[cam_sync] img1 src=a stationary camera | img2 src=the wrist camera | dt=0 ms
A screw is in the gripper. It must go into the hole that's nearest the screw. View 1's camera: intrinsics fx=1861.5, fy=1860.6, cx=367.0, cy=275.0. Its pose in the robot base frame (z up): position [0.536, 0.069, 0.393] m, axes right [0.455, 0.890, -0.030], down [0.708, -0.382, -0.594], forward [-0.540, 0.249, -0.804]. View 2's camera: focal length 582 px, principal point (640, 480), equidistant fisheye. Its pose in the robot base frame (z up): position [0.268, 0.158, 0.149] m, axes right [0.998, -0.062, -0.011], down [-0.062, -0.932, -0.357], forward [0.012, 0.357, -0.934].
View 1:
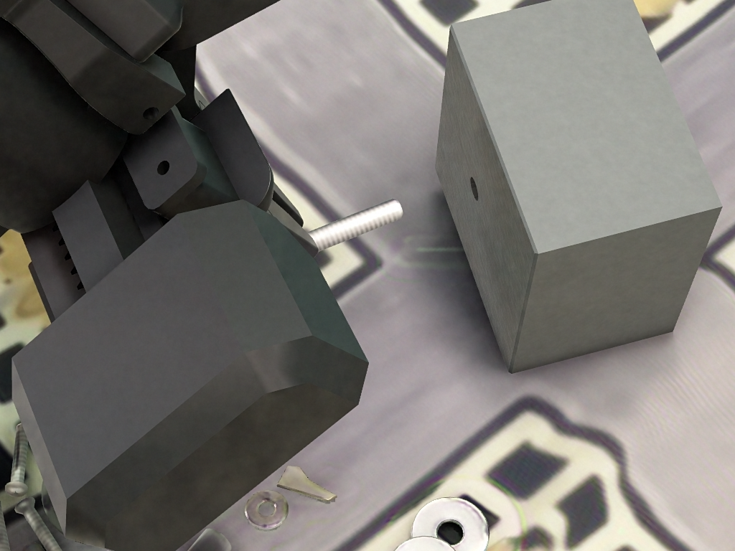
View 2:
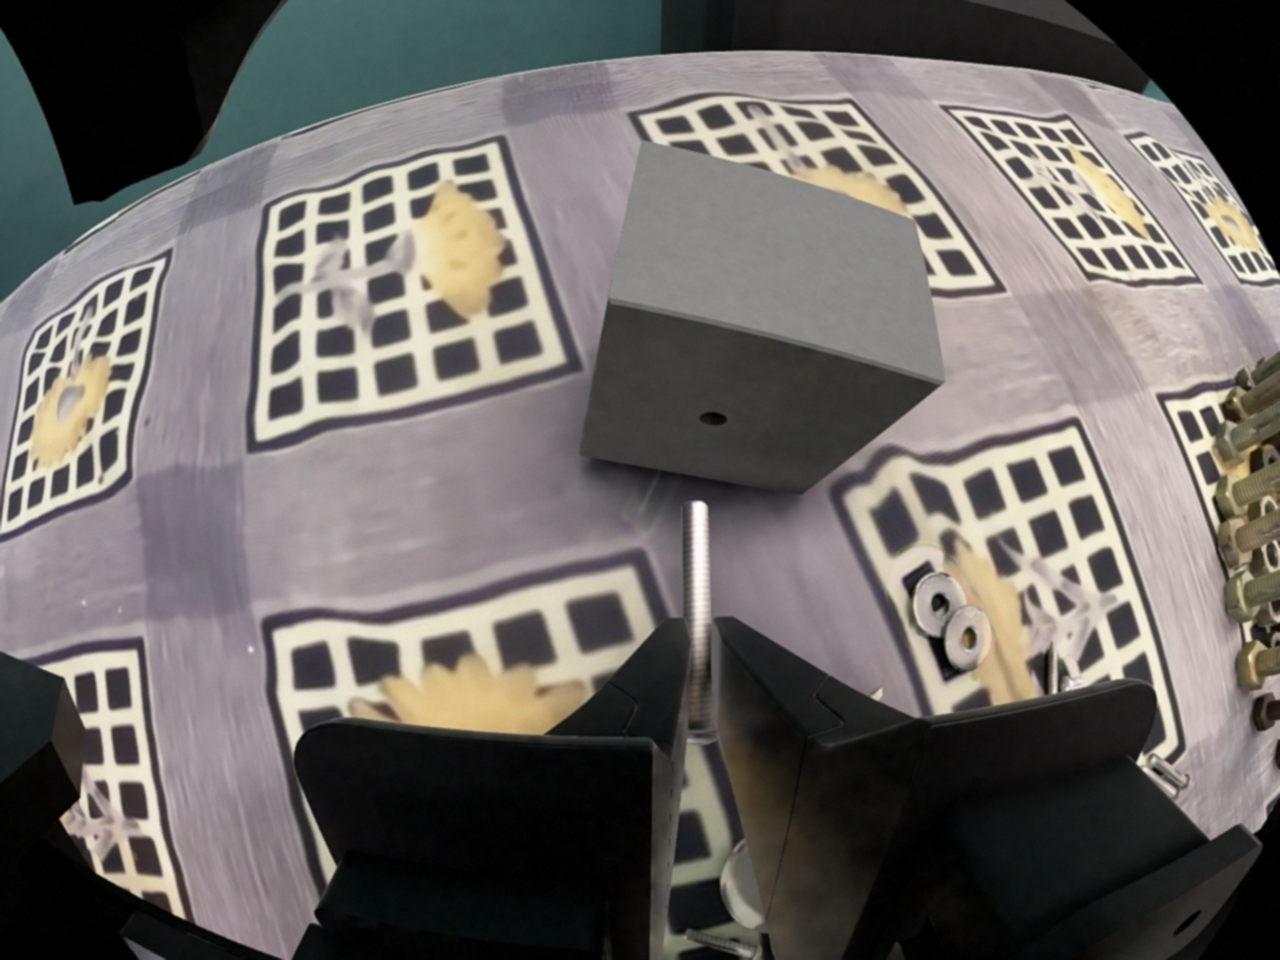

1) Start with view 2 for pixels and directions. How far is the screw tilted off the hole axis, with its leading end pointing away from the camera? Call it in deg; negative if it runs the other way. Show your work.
If it were straight, the screw would be seen about 71° from end-on
It's seen about 75° from end-on
Its tail end leans 75 - 71 = 4° further from the camera, so its leading end points nearer to the camera
=> -4
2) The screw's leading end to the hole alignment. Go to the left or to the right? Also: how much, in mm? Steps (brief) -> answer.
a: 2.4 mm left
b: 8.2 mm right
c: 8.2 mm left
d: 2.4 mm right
Leading end at (694, 503), hole at (713, 418)
Gap along the axis ≈ 18.5 mm
Pushed straight in, it lands at (701, 423)
Its miss has a component of 11.1 px to the left
Scale that way ≈ 4.61 px/mm
Offset = 11.1 / 4.61 = 2.4 mm
=> d
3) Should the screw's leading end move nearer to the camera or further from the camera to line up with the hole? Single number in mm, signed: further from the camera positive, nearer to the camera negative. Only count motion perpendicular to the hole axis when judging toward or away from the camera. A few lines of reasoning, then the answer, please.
View 2: leading end at (694, 503), hole at (713, 418)
View 1: leading end at (399, 207), hole at (474, 188)
Let g be the gap along the axis, d the offset away from view 2's camera, and s the offset to the right in view 2
s ≈ -2.4 mm
In view 2 it looks 17.6 mm out along the axis: 0.89 g + 0.46 d = 17.6
In view 1 it looks -0.1 mm across the axis (down is positive): 0.65 d + 0.76 s = -0.1
Solving: g = 18.4 mm, d = 2.7 mm
=> -2.7
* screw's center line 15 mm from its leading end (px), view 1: (343, 229)
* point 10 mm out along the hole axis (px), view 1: (435, 198)
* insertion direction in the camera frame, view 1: [0.96, -0.24, 0.14]
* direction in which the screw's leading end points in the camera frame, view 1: [0.91, -0.37, 0.17]
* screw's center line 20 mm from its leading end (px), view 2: (696, 600)
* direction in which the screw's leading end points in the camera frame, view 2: [0.00, -0.95, 0.30]
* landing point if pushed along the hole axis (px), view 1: (471, 189)
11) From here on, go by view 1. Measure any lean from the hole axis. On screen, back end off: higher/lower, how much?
Lower, 8°
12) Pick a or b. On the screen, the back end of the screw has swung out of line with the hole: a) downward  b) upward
a
